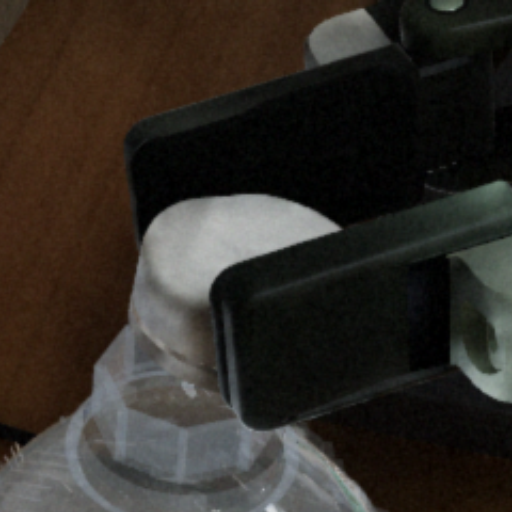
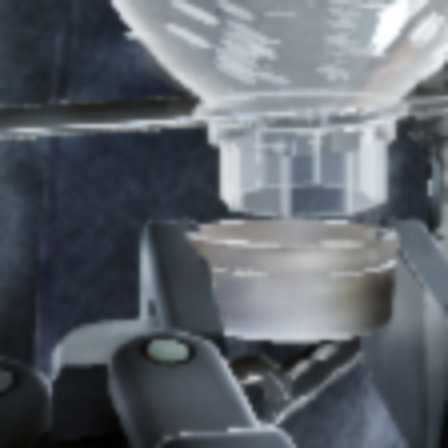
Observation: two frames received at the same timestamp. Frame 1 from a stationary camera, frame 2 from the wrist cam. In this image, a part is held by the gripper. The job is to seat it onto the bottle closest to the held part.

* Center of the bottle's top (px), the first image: [187, 373]
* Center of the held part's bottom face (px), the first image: [241, 329]
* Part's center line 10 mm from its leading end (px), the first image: [253, 263]
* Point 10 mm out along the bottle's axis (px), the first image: [192, 311]
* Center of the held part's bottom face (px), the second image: [291, 232]
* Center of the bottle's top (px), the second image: [302, 199]
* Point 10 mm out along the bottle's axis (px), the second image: [302, 269]
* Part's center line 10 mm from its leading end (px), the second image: [289, 306]
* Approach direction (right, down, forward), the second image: [-0.04, -0.99, -0.13]
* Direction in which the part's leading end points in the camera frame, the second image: [0.00, -1.00, -0.03]
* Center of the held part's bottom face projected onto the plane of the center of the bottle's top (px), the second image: [291, 213]
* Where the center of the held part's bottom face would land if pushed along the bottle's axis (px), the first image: [240, 345]
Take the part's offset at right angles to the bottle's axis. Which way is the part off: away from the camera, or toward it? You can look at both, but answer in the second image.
toward
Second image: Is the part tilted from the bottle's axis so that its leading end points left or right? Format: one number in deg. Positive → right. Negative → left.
1
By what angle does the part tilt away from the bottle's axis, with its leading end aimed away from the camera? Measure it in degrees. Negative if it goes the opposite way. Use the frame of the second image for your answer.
6
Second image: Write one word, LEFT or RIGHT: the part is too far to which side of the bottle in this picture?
LEFT
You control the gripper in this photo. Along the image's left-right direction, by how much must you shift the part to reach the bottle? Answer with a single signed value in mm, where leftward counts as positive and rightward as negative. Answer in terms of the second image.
-2 mm
